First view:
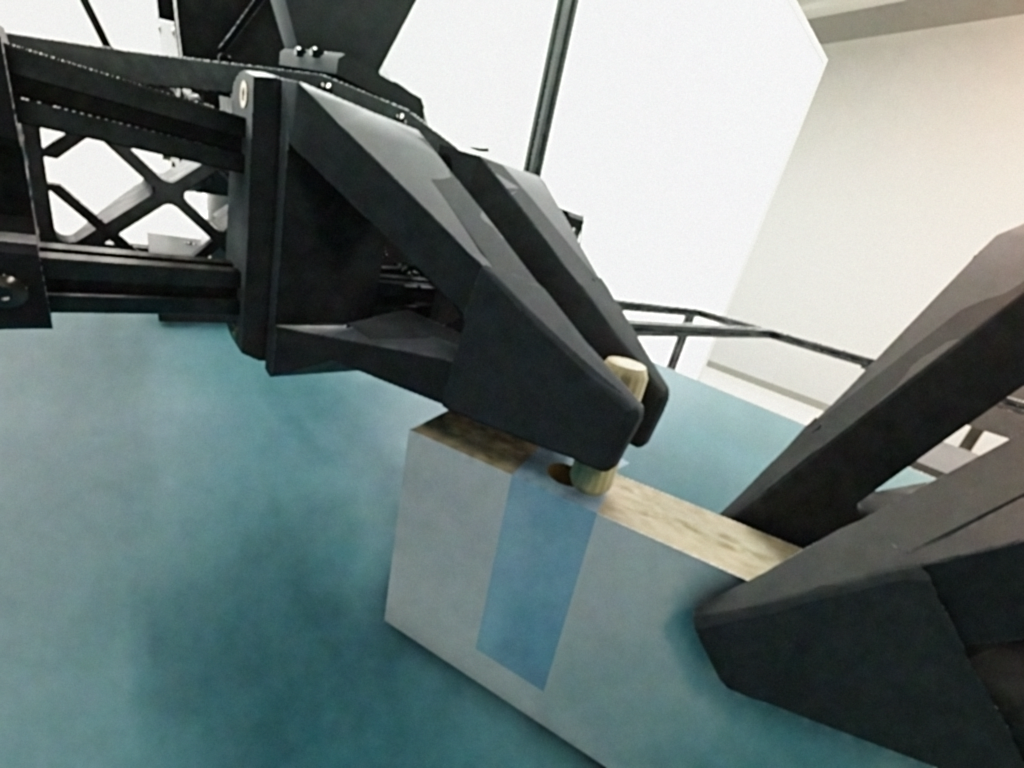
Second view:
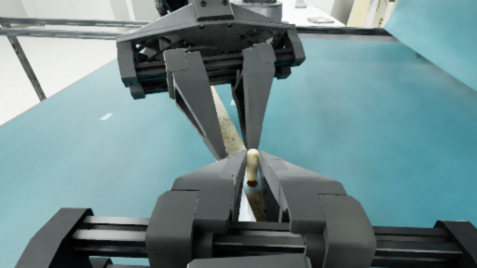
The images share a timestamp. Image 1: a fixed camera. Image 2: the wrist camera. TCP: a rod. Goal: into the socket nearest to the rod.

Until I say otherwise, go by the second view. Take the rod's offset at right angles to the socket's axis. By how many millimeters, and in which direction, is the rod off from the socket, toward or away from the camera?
5 mm away from the camera

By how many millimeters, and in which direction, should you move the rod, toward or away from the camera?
5 mm toward the camera

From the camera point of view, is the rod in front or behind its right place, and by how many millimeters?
Behind, 5 mm
